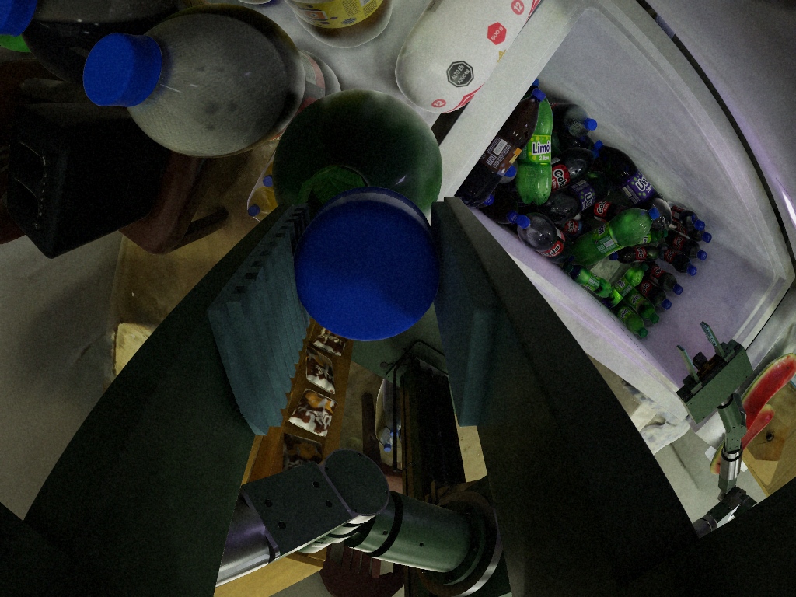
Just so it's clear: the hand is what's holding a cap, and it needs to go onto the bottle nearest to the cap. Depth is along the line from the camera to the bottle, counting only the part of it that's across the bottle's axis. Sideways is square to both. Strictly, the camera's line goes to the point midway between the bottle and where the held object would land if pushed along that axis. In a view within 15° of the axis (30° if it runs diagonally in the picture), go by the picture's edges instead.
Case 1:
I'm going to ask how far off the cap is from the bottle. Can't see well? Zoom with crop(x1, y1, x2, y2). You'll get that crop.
crop(240, 80, 540, 380)
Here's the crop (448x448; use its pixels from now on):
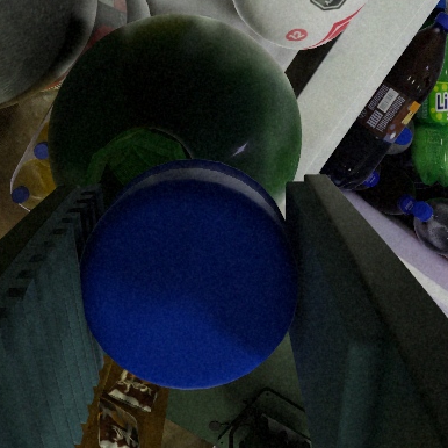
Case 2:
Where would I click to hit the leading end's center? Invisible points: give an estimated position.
x=193, y=256
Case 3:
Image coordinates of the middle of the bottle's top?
x=134, y=193
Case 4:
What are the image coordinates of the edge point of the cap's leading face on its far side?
x=154, y=337
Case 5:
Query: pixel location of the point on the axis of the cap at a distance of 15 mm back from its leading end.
x=187, y=286
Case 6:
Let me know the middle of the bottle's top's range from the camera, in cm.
12.0 cm
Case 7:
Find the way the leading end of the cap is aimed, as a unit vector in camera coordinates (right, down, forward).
[-0.03, -0.39, 0.92]
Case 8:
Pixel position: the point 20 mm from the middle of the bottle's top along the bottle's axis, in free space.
x=116, y=218
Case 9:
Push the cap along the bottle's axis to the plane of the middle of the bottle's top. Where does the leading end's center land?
x=203, y=203
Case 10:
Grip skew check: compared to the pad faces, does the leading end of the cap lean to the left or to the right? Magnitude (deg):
0°
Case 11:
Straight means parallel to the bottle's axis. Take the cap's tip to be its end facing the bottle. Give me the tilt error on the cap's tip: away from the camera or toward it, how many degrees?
Away from the camera, 5°
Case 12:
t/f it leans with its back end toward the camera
true
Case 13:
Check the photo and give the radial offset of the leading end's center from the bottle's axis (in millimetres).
15.6 mm
